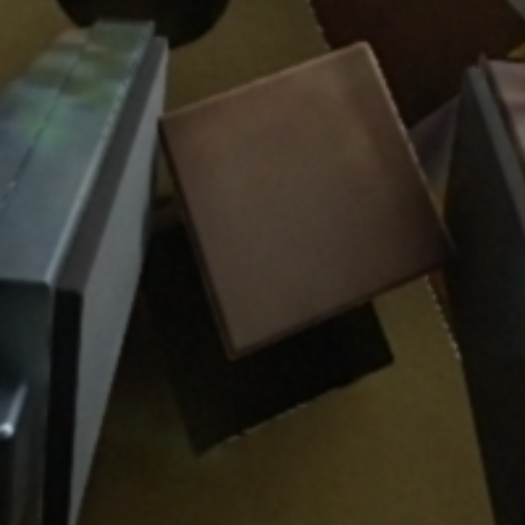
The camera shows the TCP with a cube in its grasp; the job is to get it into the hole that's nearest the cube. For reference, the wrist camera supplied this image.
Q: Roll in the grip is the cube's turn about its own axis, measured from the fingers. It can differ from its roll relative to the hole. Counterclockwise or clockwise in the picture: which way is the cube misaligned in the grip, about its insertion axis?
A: counterclockwise

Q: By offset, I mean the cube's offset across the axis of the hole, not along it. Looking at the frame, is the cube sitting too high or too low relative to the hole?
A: Too high

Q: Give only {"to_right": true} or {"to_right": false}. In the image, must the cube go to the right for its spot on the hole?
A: {"to_right": false}

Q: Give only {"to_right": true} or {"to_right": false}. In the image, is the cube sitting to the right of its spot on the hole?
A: {"to_right": true}

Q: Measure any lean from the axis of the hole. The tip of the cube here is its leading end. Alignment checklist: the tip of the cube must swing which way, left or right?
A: left

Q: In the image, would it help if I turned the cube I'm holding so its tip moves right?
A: No

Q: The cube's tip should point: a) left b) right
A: a

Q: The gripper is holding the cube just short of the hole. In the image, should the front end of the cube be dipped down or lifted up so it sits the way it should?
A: down
